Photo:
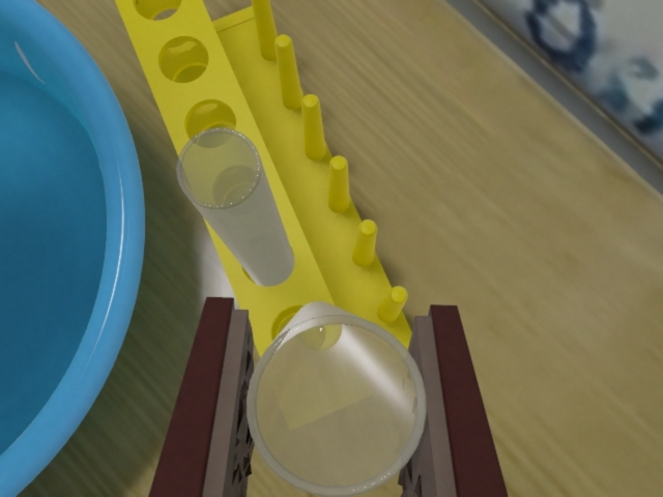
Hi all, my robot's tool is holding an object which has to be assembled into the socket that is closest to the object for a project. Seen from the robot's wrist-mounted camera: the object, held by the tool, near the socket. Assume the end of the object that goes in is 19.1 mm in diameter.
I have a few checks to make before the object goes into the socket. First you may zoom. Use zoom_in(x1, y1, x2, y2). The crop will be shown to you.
zoom_in(210, 210, 400, 400)
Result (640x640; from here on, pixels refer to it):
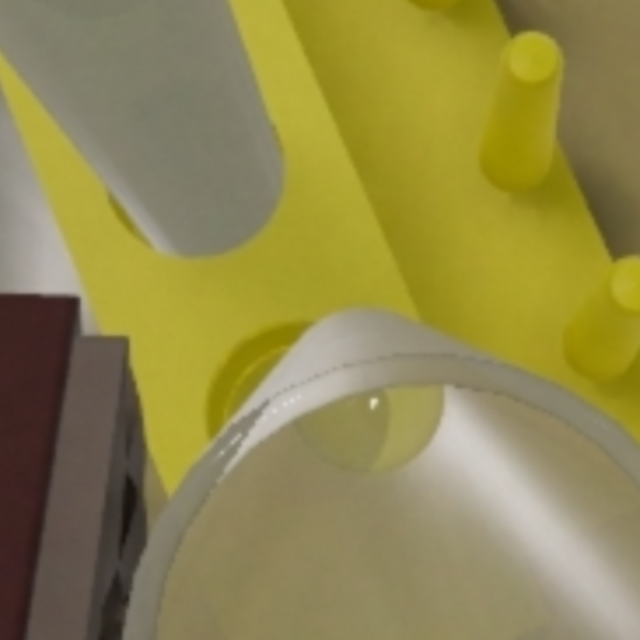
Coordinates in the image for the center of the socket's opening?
[297, 412]
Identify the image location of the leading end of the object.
[365, 391]
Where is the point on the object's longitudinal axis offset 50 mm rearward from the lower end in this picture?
[370, 414]
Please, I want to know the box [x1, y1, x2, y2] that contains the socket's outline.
[205, 320, 389, 505]
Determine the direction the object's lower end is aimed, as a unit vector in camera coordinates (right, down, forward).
[-0.03, 0.07, 1.00]
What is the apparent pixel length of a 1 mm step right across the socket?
8.5
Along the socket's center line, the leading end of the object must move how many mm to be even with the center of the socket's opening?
Unclear from nearly end-on: roughly 0 to 23 mm. A side view would settle it.
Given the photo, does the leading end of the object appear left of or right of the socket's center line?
right
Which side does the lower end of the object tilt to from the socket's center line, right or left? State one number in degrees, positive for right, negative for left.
-2
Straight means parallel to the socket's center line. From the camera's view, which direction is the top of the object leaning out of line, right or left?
Right
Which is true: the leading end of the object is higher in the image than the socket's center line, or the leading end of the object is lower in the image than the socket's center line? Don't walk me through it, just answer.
higher
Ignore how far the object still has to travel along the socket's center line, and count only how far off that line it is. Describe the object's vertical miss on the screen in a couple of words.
Too far up
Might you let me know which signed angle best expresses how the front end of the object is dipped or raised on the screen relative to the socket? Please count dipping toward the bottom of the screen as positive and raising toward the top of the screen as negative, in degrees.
-8°
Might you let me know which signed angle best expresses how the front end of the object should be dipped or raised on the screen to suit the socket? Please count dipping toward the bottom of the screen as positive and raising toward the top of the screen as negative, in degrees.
+8°
